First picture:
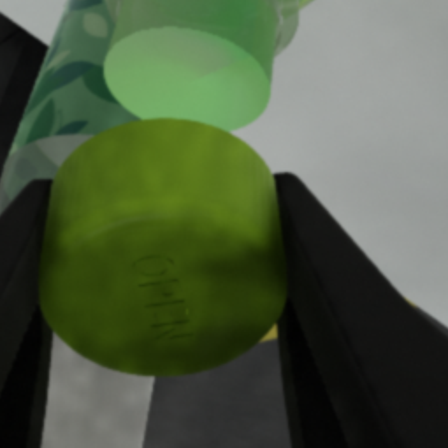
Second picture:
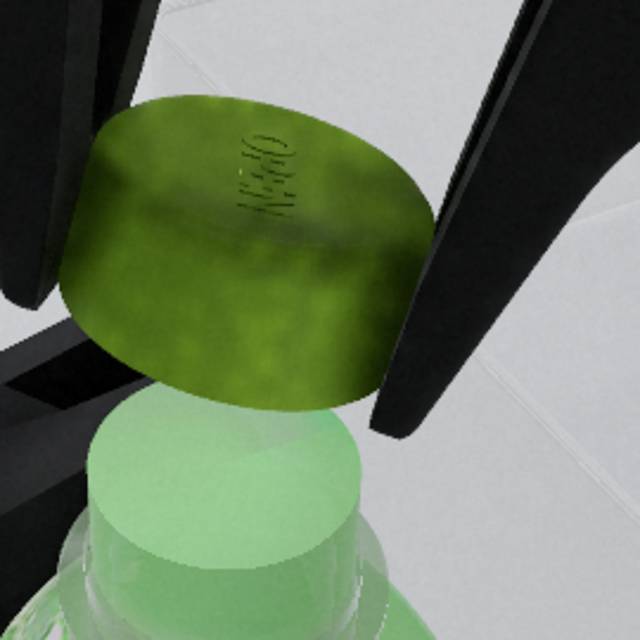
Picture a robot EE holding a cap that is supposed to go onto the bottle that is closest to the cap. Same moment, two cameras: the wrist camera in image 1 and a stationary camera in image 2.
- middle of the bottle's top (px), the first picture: (185, 84)
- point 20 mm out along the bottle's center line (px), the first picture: (162, 208)
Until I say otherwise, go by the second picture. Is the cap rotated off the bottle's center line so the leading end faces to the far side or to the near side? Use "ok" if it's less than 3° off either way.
near side
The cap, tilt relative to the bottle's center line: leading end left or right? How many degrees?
left, 12.6°
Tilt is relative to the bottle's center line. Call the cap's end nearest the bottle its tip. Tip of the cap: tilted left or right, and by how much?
Left by 12.6°
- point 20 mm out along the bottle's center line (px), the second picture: (227, 300)
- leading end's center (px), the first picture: (164, 206)
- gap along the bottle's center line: 19.5 mm
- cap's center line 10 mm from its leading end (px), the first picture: (163, 273)
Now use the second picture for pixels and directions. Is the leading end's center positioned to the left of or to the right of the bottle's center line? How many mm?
right, 0.1 mm
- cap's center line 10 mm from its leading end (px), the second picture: (257, 208)
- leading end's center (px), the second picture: (228, 307)
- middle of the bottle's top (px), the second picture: (224, 463)
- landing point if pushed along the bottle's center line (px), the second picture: (224, 466)
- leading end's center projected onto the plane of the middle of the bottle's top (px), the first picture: (187, 86)
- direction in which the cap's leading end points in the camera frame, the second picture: [-0.21, 0.87, 0.45]
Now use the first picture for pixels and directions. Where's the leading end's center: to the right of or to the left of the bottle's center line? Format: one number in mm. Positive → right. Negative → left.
0.2
